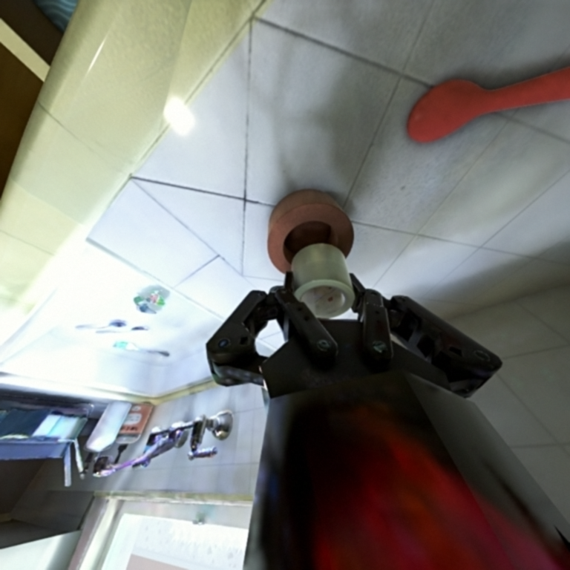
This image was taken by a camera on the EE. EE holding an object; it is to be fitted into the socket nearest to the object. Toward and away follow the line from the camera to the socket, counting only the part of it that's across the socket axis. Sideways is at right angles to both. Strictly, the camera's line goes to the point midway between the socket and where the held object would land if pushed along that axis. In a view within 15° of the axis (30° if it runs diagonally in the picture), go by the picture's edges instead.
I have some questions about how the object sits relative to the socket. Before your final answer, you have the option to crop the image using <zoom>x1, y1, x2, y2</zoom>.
<zoom>260, 200, 380, 320</zoom>
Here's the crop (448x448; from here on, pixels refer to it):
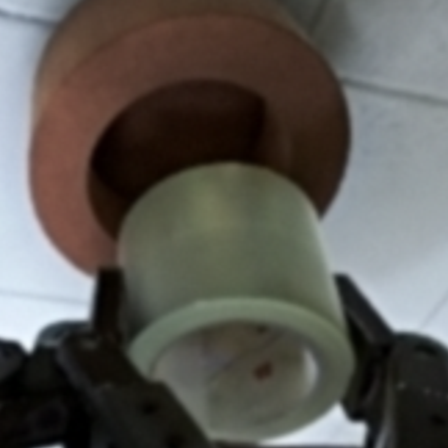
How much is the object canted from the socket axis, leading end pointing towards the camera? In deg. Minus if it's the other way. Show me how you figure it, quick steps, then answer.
Leading end at (216, 248)
30 mm back along its center line: (225, 325)
If it were straight, that would be at (239, 321)
The difference has a component of 0.7 px further from the camera
At about 2.69 px/mm, that's 0.7 / 2.69 = 0.3 mm
Its back end leans asin(0.3 / 30) = 1° that way, so its leading end points nearer to the camera
Final answer: 1
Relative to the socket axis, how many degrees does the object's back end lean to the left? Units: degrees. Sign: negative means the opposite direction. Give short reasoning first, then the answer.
Leading end at (216, 248)
30 mm back along its center line: (225, 325)
If it were straight, that would be at (239, 321)
The difference has a component of 13.9 px to the left
At about 4.03 px/mm, that's 13.9 / 4.03 = 3.4 mm
Its back end leans asin(3.4 / 30) = 7° that way, so its leading end points to the right
Final answer: 7
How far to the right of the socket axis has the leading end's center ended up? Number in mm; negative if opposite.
1.8
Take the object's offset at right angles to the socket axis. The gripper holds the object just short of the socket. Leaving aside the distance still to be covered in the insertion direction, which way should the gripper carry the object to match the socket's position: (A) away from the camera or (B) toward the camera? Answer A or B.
B
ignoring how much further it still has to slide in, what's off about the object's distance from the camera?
it's too far
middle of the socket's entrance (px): (188, 180)
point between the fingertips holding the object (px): (215, 298)
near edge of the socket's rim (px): (159, 86)
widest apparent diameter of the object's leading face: 202 px
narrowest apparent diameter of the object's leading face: 150 px
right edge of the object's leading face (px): (319, 223)
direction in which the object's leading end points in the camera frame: [0.05, -0.73, 0.68]
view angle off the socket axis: 34°
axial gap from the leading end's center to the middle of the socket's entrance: 10.1 mm
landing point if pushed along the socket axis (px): (209, 227)
